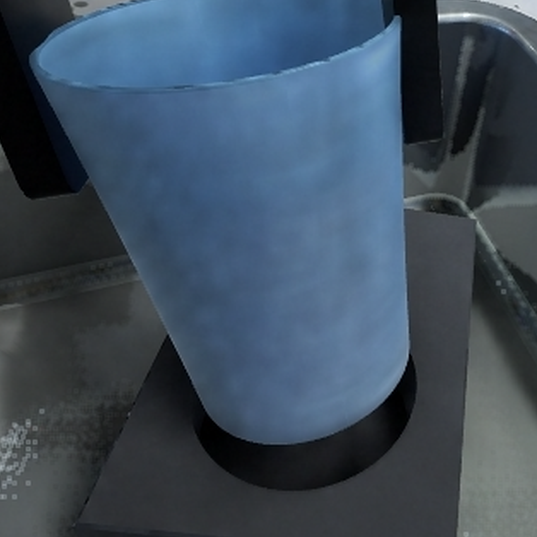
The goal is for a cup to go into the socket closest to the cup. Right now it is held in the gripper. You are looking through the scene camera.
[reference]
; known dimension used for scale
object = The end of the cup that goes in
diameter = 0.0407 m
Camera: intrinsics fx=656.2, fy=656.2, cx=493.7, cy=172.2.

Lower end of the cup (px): [308, 361]
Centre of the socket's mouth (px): [308, 381]
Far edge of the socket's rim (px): [309, 295]
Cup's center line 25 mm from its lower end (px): [284, 258]
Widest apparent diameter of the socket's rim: 230 px
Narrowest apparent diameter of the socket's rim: 191 px
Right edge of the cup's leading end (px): [409, 342]
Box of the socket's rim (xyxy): [189, 296, 416, 490]
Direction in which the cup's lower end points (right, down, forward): [0.03, 0.86, 0.51]
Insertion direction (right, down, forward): [-0.19, 0.75, 0.63]
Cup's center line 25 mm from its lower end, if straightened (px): [310, 276]
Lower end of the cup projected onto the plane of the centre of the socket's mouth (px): [308, 381]
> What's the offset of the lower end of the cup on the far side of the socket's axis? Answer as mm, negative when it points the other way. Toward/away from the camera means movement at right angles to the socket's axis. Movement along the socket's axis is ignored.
0
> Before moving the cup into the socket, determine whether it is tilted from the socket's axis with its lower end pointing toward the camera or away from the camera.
Toward
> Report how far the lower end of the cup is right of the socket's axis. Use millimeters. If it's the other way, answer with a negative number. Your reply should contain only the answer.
0
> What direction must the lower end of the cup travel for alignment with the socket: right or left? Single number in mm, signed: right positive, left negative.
0
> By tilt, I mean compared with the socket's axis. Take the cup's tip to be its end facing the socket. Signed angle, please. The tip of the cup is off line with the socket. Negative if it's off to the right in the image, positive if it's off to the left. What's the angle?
-10°
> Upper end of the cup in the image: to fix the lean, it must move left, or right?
right
